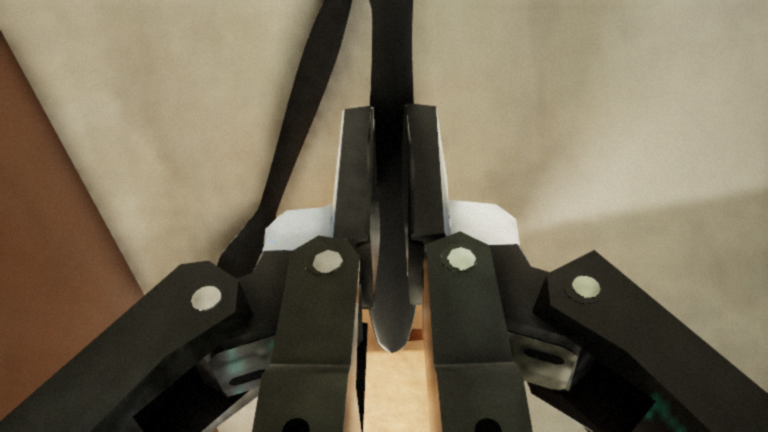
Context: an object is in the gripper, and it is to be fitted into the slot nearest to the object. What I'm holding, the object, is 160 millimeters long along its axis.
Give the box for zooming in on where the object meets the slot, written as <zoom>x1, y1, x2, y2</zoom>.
<zoom>300, 230, 500, 430</zoom>
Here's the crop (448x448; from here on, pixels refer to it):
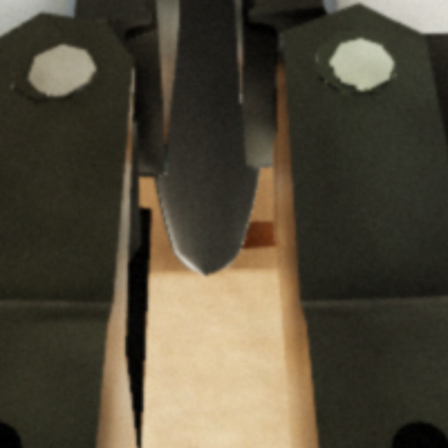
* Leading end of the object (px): [206, 268]
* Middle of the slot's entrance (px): [240, 234]
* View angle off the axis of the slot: 46°
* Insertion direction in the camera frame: [0.04, 0.84, 0.55]
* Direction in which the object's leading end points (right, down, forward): [0.02, 0.84, 0.55]
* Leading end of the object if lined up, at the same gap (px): [239, 222]
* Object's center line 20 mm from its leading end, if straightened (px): [201, 142]
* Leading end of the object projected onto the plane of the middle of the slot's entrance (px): [207, 281]

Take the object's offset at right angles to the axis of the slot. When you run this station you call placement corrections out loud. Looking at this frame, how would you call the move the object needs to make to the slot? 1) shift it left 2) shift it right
2

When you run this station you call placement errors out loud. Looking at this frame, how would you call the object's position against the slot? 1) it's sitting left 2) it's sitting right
1

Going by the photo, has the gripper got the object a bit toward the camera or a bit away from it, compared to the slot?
A bit toward the camera, 8 mm.

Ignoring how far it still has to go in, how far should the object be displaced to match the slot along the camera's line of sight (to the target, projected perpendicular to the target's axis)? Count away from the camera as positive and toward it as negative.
+8 mm

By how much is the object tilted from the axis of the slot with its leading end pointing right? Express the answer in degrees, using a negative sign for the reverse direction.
-1
